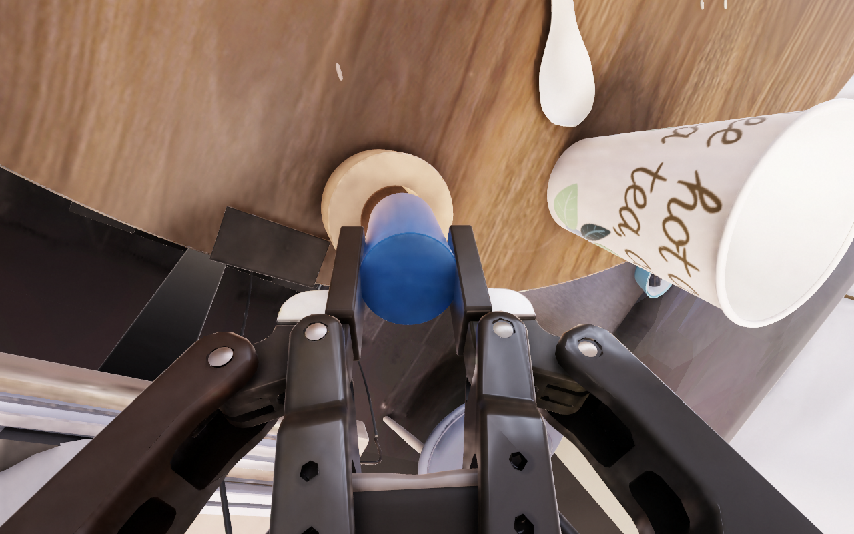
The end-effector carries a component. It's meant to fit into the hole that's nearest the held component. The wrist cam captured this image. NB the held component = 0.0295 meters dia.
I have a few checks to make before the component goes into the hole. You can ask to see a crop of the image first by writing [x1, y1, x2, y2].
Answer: [340, 120, 550, 330]
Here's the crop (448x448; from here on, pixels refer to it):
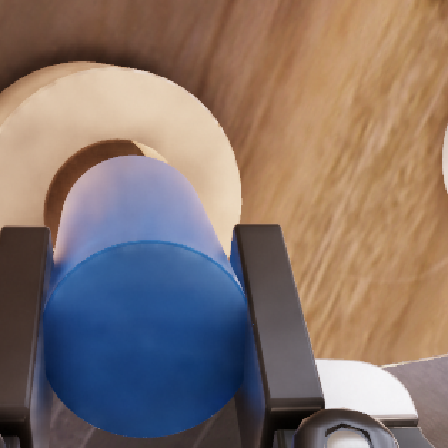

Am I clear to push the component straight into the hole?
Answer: No. Tilt the component's back end 16° right, pivoting on its leading end. Then push it straight in.
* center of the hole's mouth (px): (116, 213)
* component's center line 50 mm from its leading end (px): (145, 318)
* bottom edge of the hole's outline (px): (118, 282)
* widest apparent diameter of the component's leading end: 143 px
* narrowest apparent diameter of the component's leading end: 138 px
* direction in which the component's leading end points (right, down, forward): [-0.10, -0.37, 0.92]
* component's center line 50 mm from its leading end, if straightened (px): (233, 302)
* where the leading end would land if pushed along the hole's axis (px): (116, 213)
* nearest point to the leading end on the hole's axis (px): (133, 225)
